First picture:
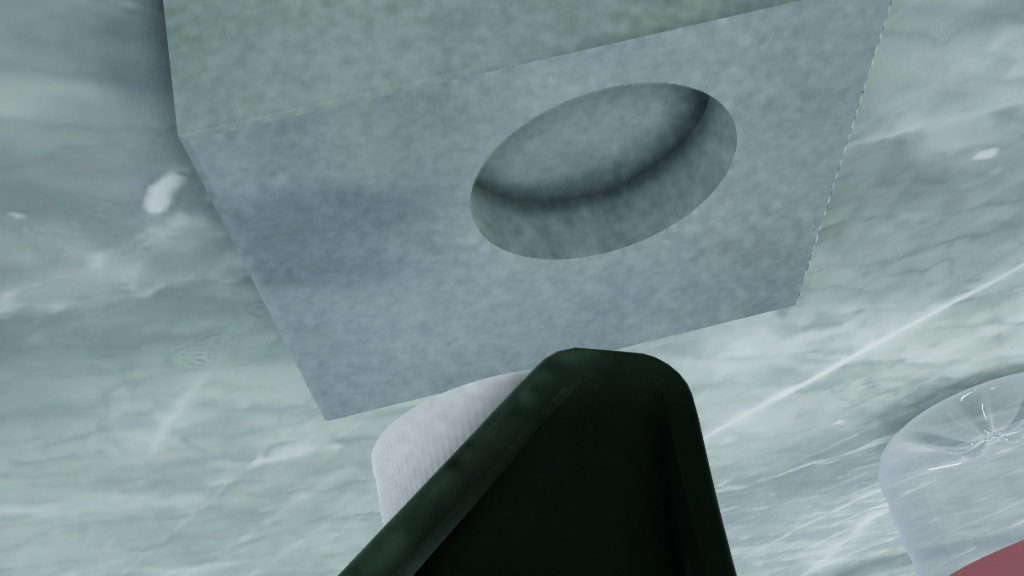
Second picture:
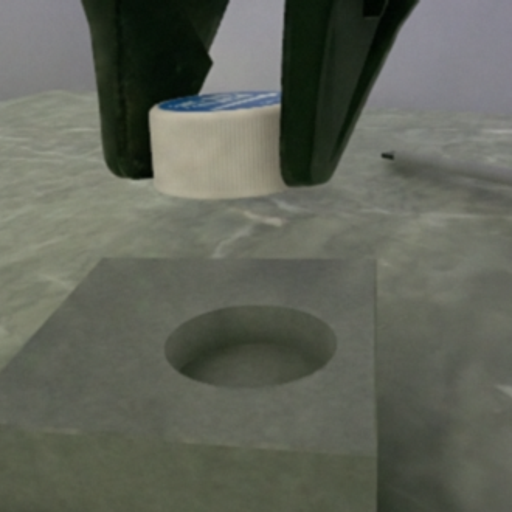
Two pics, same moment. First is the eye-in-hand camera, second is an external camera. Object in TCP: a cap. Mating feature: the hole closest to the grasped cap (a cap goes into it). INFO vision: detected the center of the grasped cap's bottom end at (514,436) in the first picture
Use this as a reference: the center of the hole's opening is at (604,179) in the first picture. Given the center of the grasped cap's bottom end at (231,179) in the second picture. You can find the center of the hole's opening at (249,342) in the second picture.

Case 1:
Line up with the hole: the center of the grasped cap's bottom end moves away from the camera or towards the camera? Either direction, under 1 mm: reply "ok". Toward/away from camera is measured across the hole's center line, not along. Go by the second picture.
towards
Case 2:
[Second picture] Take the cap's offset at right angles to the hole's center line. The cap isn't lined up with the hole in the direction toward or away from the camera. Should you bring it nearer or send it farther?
Nearer
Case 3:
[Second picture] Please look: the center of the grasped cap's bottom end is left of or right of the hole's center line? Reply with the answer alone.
left
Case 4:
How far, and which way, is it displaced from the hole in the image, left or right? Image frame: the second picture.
1 mm left
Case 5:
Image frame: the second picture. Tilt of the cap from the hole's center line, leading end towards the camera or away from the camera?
towards
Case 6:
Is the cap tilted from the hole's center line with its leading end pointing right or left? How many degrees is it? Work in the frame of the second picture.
left, 1°
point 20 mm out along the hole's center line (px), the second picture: (243,239)
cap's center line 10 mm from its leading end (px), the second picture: (228,126)
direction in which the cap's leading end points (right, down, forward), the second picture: [0.08, 0.93, 0.35]
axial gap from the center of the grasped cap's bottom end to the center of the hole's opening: 26 mm
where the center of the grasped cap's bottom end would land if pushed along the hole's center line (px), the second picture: (239,301)
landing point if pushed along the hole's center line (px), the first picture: (461,237)
